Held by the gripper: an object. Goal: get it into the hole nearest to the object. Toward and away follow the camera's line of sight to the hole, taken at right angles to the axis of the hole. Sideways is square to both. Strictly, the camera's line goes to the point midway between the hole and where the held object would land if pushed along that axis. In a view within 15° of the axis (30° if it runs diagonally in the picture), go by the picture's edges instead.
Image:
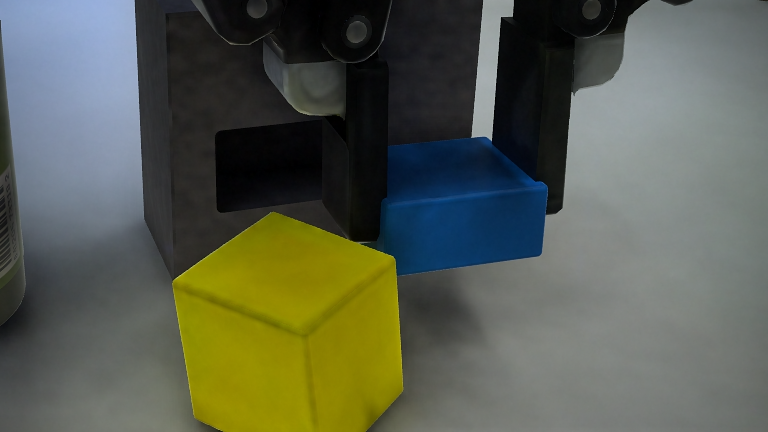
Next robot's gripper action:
Swing the object's rear end 2 degrees left and 3 degrees away from the camera, pivoting on its leading end. Move the object 16.6 mm left and 12.9 mm towards the camera. Then push it straight in.
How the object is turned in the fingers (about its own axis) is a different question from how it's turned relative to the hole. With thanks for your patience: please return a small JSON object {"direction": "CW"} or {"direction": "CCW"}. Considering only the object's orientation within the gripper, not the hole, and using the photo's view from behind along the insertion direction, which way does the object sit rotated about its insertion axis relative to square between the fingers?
{"direction": "CW"}
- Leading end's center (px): (411, 176)
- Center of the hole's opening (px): (302, 162)
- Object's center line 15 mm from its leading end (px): (439, 203)
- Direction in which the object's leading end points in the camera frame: [-0.37, -0.40, 0.84]
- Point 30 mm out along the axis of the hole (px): (348, 226)
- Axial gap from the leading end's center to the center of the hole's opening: 11.5 mm
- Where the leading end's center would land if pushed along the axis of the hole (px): (392, 153)
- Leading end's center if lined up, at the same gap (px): (319, 185)
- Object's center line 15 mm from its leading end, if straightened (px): (439, 208)
